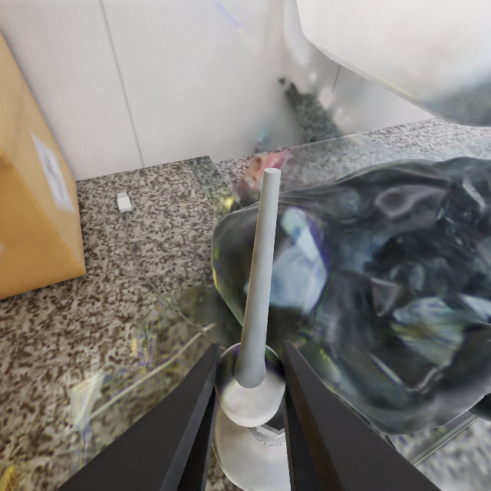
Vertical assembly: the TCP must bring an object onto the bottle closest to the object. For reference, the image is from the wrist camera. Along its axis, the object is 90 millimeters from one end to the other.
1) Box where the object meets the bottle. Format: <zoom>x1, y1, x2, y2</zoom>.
<zoom>150, 260, 350, 460</zoom>
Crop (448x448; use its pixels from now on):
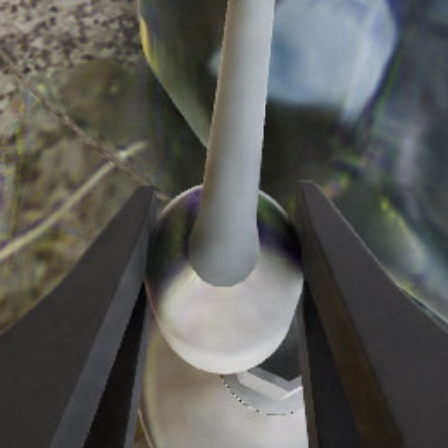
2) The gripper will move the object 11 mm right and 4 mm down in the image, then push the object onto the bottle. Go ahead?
Not yet. Tilt the object's upper end 4° right, pivoting on its leading end. Then make that move, and slide it straight on.
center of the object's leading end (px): (224, 290)
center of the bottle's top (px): (284, 325)
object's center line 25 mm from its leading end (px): (223, 245)
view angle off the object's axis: 14°
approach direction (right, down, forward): [-0.05, 0.64, 0.76]
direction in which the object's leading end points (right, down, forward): [0.01, 0.66, 0.75]
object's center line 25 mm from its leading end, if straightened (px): (235, 248)
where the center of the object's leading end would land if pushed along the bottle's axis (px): (222, 297)
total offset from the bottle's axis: 12 mm
